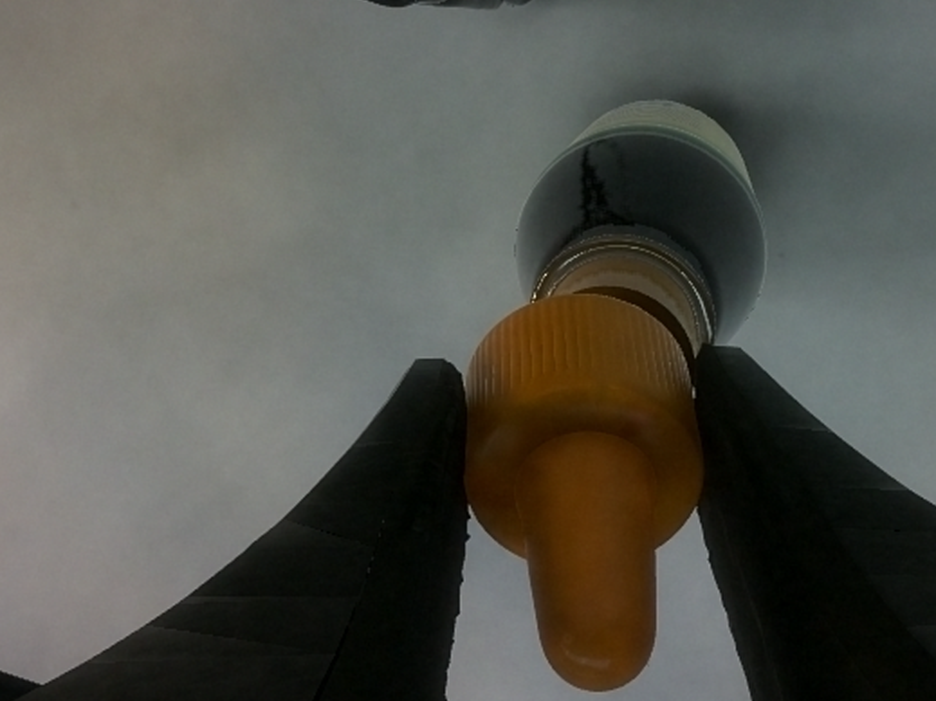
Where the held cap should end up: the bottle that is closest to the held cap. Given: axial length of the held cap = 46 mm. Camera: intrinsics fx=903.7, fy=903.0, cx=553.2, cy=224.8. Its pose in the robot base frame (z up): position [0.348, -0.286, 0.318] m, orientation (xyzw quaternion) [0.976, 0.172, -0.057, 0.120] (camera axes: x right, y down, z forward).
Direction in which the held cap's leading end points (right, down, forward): [-0.03, -0.43, 0.90]
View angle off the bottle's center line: 22 deg
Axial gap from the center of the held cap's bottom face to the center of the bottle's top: 8 mm
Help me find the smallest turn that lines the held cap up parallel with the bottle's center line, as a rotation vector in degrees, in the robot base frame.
[-9, -14, 0]
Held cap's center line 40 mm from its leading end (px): (596, 621)
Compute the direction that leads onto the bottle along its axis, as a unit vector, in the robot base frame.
[0.00, 0.00, -1.00]
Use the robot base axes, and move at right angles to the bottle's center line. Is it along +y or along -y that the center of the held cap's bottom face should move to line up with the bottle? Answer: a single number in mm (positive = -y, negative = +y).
-2
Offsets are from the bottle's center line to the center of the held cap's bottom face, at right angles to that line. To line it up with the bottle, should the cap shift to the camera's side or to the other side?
the camera's side
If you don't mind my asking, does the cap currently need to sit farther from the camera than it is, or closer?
closer
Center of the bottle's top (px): (609, 367)
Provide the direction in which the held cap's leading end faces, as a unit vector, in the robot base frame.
[-0.24, 0.15, -0.96]
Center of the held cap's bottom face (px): (576, 387)
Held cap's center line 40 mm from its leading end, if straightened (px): (524, 545)
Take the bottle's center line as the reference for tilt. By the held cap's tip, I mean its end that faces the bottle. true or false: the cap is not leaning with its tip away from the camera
true
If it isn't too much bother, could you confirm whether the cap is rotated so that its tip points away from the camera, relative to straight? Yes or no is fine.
No
